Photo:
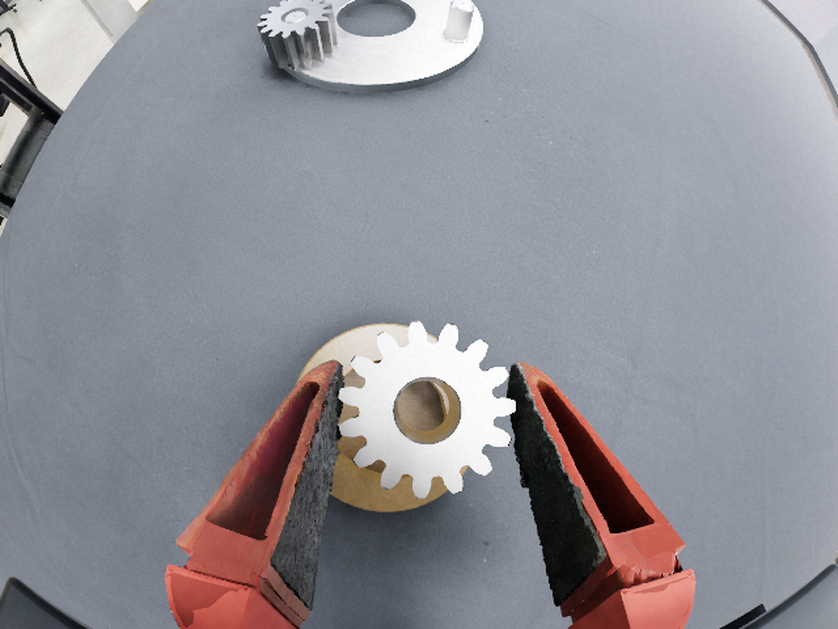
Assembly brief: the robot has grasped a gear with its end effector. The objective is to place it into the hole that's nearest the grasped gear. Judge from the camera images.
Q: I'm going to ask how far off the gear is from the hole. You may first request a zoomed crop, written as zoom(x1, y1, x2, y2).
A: zoom(290, 280, 560, 550)
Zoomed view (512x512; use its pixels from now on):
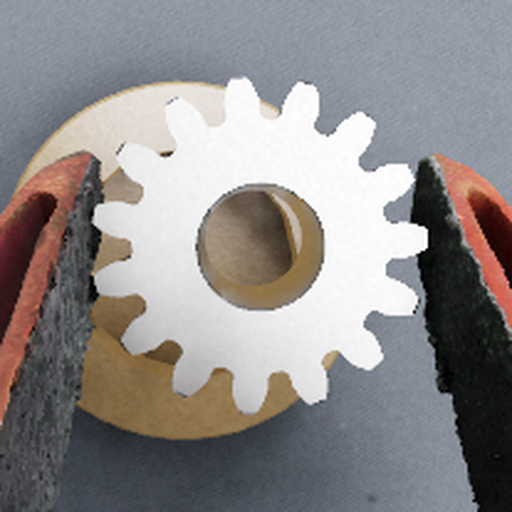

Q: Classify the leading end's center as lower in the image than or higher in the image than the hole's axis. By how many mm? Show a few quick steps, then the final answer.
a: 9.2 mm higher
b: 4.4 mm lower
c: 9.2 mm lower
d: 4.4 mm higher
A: Leading end at (253, 238), hole at (182, 267)
Gap along the axis ≈ 32.7 mm
Pushed straight in, it lands at (239, 222)
Its miss has a component of 44.9 px up in the image
Scale that way ≈ 4.87 px/mm
Offset = 44.9 / 4.87 = 9.2 mm
So: a

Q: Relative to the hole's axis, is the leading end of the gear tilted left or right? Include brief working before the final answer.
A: Leading end at (253, 238)
20 mm back along its center line: (259, 245)
If it were straight, that would be at (266, 253)
The difference has a component of 7.4 px left
At about 7.74 px/mm, that's 7.4 / 7.74 = 1.0 mm
Its back end leans asin(1.0 / 20) = 3° that way, so its leading end points right
So: right

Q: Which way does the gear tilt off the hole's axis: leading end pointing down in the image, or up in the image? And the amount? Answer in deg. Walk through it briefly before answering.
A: Leading end at (253, 238)
20 mm back along its center line: (259, 245)
If it were straight, that would be at (266, 253)
The difference has a component of 8.7 px up in the image
At about 7.68 px/mm, that's 8.7 / 7.68 = 1.1 mm
Its back end leans asin(1.1 / 20) = 3° that way, so its leading end points down in the image
So: 3° down

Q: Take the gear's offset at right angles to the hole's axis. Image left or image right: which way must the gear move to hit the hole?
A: Image left

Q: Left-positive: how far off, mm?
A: -11.6 mm
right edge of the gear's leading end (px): (385, 235)
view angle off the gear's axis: 3°
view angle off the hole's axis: 8°
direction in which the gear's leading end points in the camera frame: [-0.03, 0.20, 0.98]
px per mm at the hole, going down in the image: 4.8
